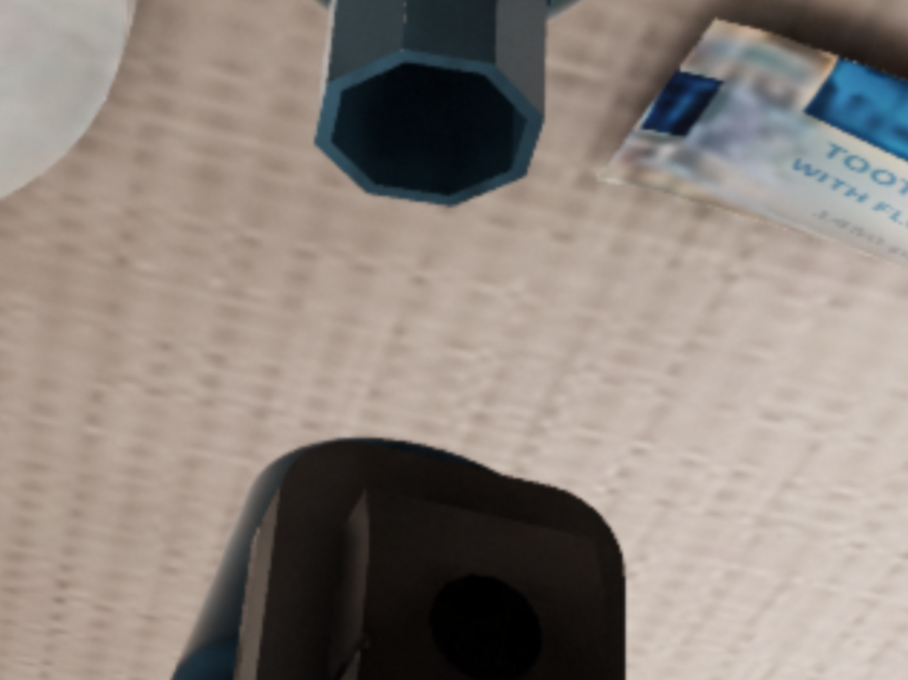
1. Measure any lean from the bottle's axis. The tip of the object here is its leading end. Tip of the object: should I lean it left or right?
Left.
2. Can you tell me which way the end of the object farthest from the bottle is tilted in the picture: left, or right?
Left
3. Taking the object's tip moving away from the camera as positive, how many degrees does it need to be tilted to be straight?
-4°
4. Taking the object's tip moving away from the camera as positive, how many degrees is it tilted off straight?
4°
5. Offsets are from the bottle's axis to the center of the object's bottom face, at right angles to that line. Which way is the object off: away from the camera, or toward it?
away
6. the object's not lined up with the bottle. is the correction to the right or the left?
to the left
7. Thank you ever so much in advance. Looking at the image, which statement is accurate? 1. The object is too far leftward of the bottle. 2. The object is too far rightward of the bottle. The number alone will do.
2
